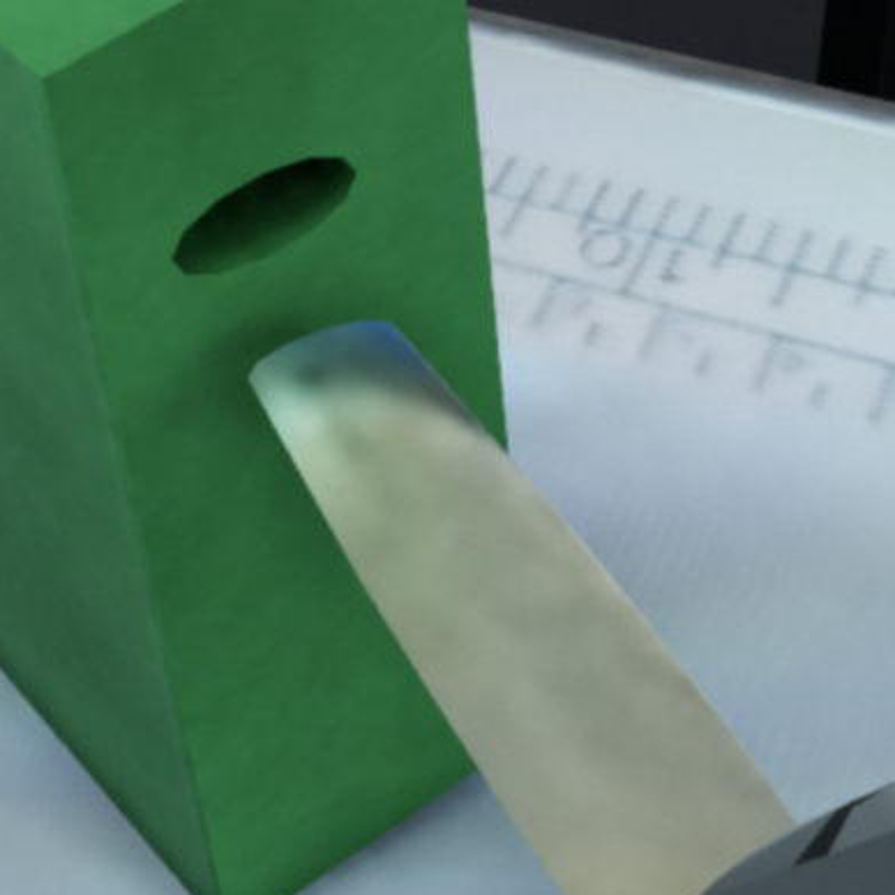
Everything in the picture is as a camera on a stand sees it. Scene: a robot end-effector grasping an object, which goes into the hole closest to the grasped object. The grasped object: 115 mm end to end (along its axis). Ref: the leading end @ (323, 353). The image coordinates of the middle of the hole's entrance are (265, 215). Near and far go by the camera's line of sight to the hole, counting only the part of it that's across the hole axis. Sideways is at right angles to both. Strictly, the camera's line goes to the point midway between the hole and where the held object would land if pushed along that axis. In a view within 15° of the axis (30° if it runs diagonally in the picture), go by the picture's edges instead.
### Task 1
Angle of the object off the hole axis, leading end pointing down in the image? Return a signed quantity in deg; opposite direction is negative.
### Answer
-10
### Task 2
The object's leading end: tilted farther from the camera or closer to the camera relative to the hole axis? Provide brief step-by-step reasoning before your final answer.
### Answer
If it were straight, the object would be seen about 54° from end-on
It's seen about 49° from end-on
Its tail end leans 54 - 49 = 5° closer to the camera, so its leading end points farther from the camera
Final answer: farther
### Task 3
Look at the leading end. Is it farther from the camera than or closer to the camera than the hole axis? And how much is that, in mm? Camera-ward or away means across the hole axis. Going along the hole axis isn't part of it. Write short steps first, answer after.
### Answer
Leading end at (323, 353), hole at (265, 215)
Gap along the axis ≈ 5.3 mm
Pushed straight in, it lands at (269, 306)
Its miss has a component of 62.8 px farther from the camera
Scale that way ≈ 10.18 px/mm
Offset = 62.8 / 10.18 = 6.2 mm
Final answer: farther, 6.2 mm
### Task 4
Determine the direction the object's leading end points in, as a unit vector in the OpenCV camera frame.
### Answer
[-0.32, -0.53, 0.79]
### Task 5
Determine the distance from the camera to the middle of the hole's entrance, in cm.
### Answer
16.9 cm
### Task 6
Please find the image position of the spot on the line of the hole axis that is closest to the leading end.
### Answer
(320, 261)
